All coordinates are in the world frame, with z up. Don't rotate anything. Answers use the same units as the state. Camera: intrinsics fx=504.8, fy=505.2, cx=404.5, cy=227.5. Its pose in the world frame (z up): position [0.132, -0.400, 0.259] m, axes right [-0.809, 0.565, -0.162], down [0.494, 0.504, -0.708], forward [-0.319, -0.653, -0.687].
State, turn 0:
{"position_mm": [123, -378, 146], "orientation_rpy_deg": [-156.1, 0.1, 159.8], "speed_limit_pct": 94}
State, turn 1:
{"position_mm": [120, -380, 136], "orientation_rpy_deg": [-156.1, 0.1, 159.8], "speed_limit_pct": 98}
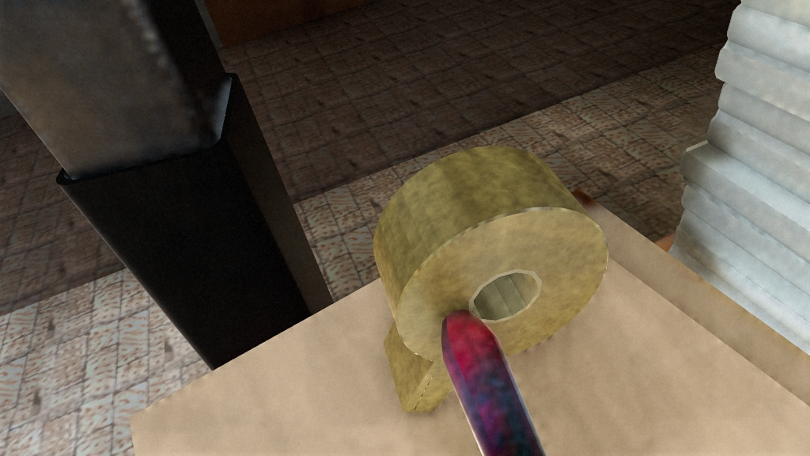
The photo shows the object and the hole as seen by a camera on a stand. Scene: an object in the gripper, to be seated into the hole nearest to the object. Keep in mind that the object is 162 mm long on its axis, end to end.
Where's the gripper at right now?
[120, -380, 136]
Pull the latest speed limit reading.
98%
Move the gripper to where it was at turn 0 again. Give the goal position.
[123, -378, 146]
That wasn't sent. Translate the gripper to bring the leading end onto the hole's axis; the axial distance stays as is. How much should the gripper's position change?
[-14, 5, 2]
